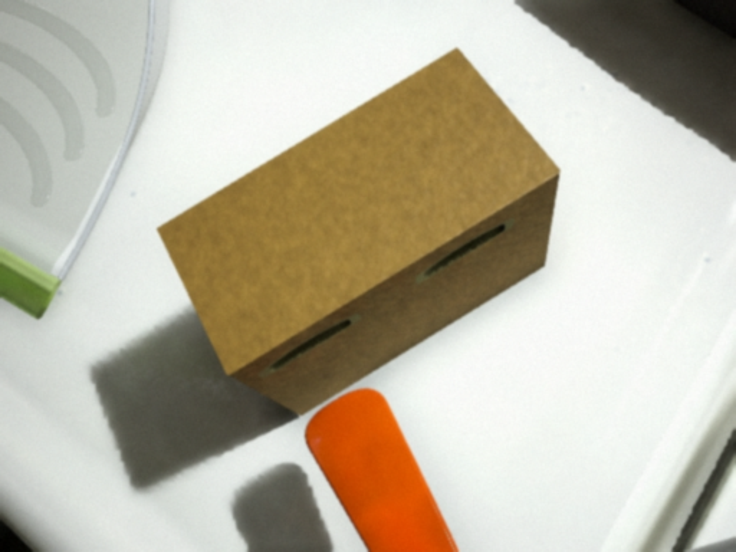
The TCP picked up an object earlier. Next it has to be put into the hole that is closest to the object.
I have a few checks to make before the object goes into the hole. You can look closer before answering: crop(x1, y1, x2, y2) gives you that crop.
crop(170, 182, 540, 552)
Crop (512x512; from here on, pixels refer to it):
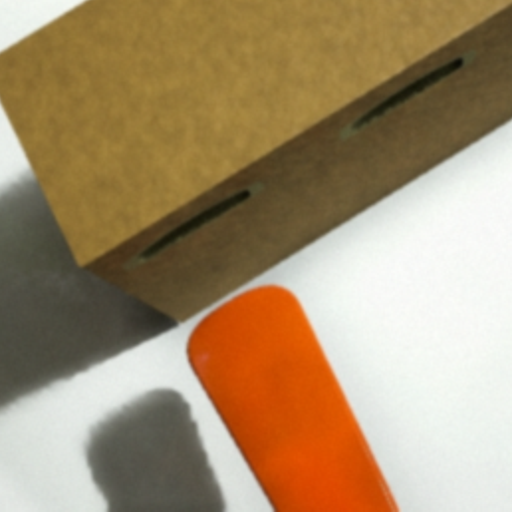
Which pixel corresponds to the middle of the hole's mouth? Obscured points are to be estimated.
[192, 225]
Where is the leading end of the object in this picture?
[228, 301]
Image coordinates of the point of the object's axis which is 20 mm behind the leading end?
[280, 400]
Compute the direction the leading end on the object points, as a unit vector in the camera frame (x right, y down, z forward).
[-0.47, -0.79, 0.39]
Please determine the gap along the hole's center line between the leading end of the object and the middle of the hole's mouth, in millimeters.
12.5 mm
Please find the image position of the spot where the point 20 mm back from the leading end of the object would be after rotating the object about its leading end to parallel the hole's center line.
[281, 399]
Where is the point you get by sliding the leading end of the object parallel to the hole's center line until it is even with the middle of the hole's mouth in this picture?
[197, 245]
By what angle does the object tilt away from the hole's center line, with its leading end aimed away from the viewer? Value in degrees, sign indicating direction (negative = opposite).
-0.2
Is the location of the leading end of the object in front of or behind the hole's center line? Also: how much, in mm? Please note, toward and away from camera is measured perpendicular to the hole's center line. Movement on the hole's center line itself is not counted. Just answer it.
Behind, 10.5 mm
